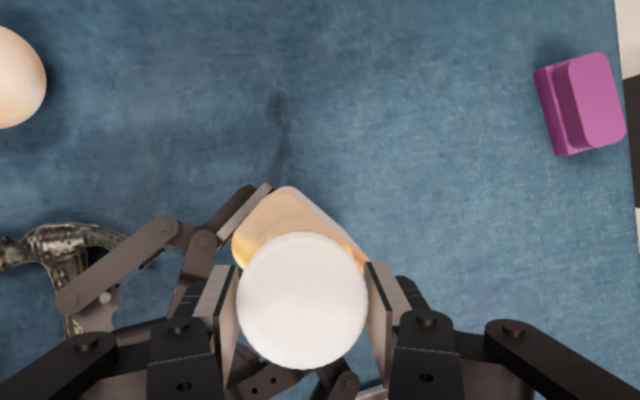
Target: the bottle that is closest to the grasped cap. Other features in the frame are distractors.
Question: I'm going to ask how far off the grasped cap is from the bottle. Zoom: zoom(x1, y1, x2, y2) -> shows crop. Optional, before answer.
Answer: zoom(160, 130, 390, 360)
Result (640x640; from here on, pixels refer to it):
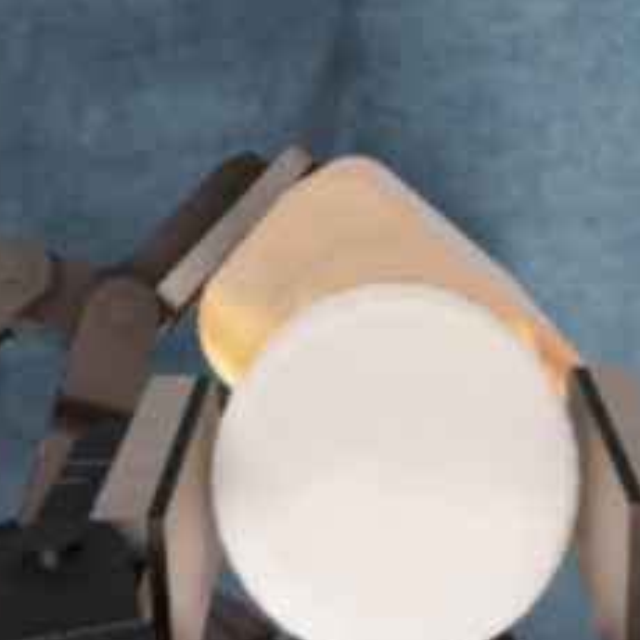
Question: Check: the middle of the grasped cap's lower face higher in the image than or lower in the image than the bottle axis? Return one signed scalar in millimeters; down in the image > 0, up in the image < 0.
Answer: 2
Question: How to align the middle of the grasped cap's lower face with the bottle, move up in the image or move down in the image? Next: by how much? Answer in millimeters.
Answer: 2 mm up
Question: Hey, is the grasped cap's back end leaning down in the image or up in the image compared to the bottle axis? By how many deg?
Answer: 1.5° up
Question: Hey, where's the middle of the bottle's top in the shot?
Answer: [399, 405]
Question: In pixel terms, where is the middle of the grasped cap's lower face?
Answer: [395, 454]
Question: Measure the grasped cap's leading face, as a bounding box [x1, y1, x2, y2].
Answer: [223, 282, 564, 624]
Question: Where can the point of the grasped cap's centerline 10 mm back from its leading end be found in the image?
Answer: [396, 472]
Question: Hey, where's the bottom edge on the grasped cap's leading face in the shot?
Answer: [396, 625]
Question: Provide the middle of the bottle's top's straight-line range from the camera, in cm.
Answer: 18.3 cm
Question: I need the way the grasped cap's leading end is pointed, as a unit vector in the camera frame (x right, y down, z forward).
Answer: [-0.04, -0.02, 1.00]
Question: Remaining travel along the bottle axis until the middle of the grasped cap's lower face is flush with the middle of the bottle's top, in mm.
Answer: Unclear from nearly end-on: roughly 7 to 26 mm. A side view would help.
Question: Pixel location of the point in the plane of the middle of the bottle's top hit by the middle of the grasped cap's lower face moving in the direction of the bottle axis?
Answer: [394, 419]
